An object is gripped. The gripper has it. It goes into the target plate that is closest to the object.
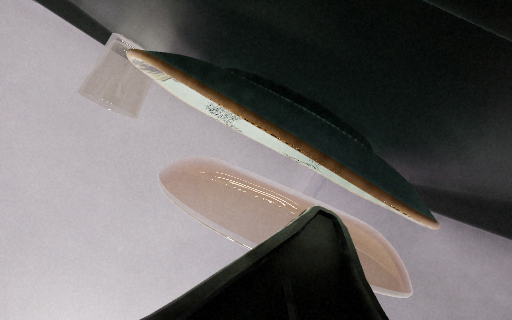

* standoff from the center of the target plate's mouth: 0.0232 m

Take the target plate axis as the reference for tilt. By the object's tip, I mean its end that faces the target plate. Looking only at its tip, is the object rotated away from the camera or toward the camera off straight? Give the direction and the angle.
Away from the camera, 4°
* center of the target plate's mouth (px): (270, 140)
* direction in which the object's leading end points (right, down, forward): [0.39, -0.92, 0.03]
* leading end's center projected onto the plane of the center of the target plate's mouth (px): (299, 154)
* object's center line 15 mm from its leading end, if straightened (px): (271, 206)
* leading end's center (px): (282, 186)

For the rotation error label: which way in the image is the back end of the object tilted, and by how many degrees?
Right, 6°
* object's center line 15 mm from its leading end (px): (273, 207)
